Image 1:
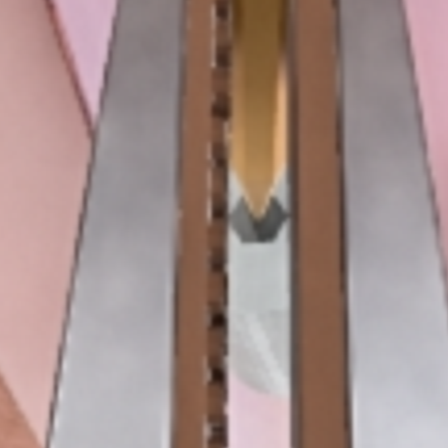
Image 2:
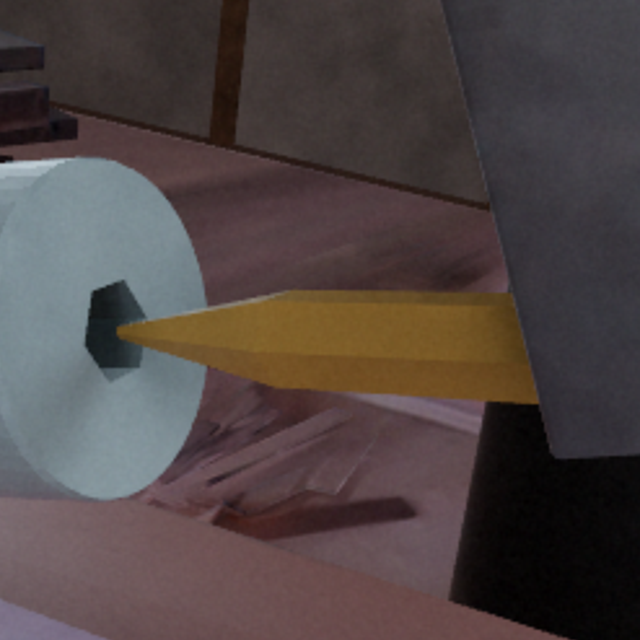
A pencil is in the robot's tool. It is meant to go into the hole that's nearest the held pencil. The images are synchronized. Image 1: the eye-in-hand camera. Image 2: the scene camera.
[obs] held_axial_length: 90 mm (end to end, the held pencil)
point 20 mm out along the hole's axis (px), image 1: (227,135)
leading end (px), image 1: (257,216)
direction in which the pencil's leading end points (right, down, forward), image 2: [-0.88, -0.05, 0.47]
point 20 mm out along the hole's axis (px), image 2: (382,327)
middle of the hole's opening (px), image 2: (116,330)
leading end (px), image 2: (121,331)
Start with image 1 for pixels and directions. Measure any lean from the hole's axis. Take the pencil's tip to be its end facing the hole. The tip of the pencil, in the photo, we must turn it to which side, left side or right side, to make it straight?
right
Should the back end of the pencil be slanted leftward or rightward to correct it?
It should be slanted leftward.
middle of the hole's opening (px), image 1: (257,218)
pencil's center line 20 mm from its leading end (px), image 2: (364,341)
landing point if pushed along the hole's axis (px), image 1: (258,217)
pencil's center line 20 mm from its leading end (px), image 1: (258,131)
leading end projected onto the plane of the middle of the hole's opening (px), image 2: (116,331)
